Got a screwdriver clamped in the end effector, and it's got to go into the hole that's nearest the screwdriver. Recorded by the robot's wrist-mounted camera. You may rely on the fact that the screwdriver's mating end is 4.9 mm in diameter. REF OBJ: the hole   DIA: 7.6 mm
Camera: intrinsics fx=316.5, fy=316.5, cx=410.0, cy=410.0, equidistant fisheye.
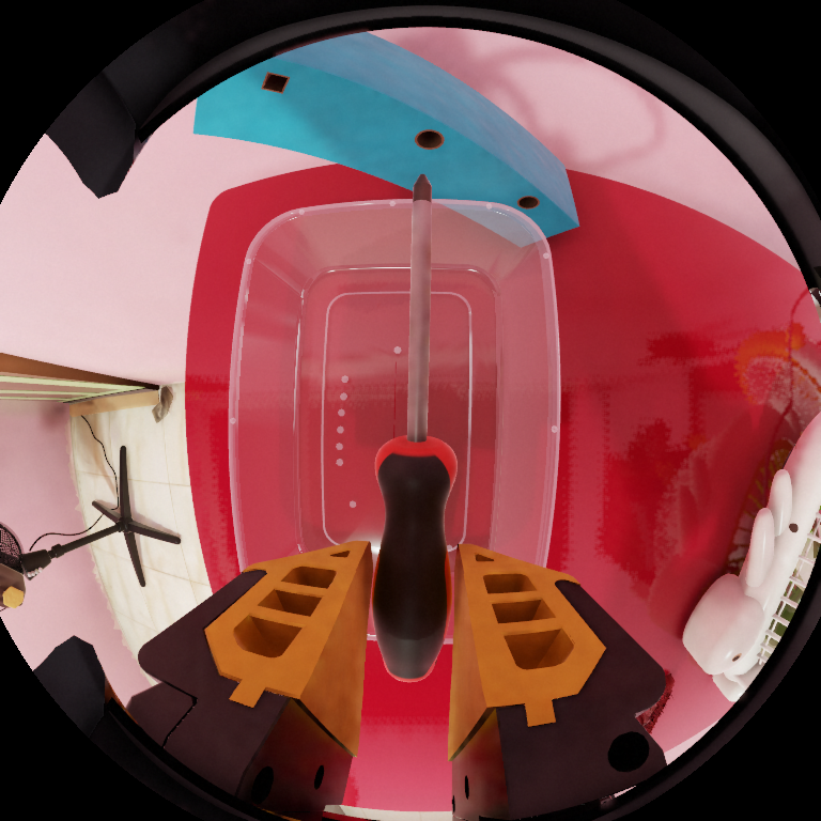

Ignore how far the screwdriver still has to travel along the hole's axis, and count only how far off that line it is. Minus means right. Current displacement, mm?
1.9 mm
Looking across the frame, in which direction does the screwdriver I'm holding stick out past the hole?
To the left.
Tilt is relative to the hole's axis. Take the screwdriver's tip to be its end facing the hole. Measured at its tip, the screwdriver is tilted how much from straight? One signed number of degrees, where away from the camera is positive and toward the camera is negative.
-10.3°
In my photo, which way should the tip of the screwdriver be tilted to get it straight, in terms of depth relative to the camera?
Away from the camera
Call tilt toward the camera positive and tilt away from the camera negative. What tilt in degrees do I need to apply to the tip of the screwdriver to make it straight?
-10.3°
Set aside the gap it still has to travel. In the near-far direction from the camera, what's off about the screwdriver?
It's too near the camera.
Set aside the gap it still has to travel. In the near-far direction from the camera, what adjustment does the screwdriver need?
Move it farther from the camera.
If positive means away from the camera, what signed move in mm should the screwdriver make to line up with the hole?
+6.6 mm
